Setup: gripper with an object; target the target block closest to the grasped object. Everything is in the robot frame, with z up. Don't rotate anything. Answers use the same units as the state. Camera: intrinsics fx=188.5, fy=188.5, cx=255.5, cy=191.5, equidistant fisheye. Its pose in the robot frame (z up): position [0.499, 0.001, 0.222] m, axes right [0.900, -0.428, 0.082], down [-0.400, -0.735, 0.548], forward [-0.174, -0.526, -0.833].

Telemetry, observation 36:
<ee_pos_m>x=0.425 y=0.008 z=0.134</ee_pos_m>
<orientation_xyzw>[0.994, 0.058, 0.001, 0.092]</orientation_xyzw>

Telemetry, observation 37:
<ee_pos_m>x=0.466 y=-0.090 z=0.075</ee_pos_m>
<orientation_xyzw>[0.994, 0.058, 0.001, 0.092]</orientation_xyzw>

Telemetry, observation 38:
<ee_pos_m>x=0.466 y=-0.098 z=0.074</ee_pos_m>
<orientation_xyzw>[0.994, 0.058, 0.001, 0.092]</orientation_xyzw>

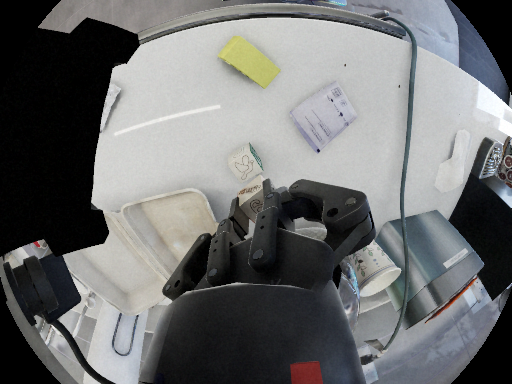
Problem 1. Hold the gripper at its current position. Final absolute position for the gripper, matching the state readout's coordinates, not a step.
x=0.466 y=-0.098 z=0.074
